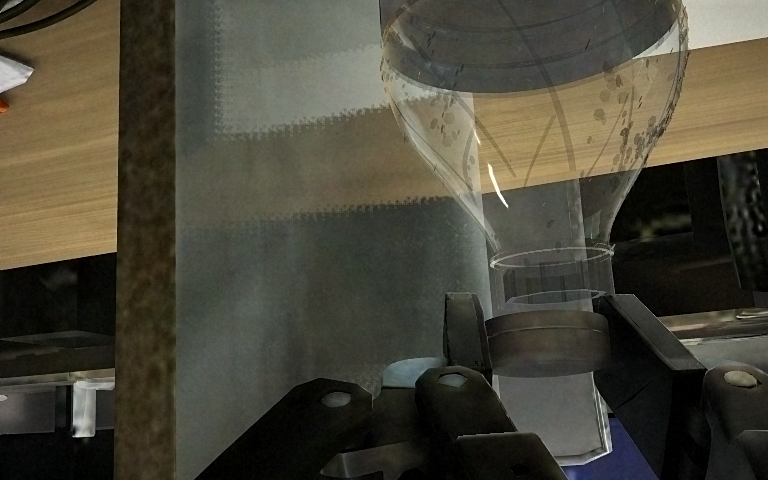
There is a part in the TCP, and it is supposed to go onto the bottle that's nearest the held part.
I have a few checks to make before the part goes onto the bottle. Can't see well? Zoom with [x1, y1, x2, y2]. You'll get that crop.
[410, 240, 650, 480]
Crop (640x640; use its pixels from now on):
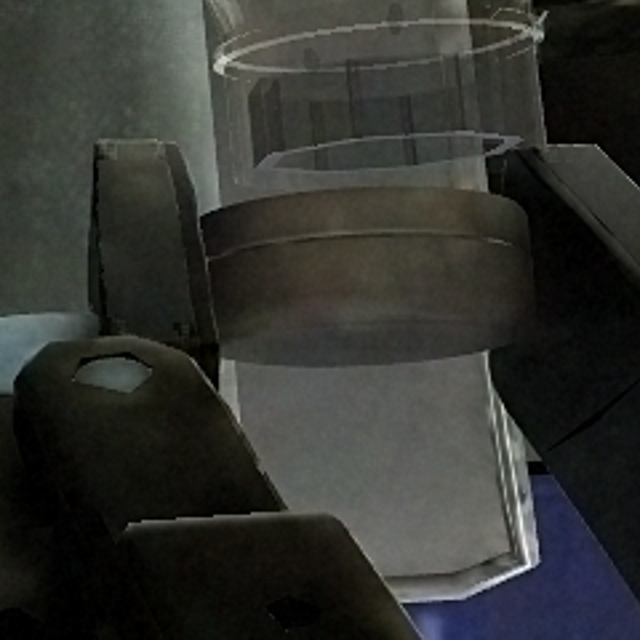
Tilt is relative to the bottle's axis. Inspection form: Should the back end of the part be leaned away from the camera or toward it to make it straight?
The back end should be leaned 5.6° away from the camera.
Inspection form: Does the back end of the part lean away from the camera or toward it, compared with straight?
The back end leans 5.6° toward the camera.
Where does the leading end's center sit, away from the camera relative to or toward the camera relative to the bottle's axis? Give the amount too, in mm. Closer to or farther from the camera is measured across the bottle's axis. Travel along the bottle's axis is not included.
away, 0.3 mm
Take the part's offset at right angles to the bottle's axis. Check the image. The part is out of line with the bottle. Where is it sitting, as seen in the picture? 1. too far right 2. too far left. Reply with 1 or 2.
2
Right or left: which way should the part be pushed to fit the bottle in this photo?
It should be pushed to the right.
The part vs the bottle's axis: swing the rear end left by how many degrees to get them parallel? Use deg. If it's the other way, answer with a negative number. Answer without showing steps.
-1.2
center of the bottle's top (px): (387, 154)
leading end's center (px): (352, 222)
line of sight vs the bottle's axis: 82.5 degrees
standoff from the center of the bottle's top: 5.1 mm
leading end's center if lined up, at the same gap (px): (394, 218)
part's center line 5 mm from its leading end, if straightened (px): (358, 287)
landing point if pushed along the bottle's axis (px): (345, 158)
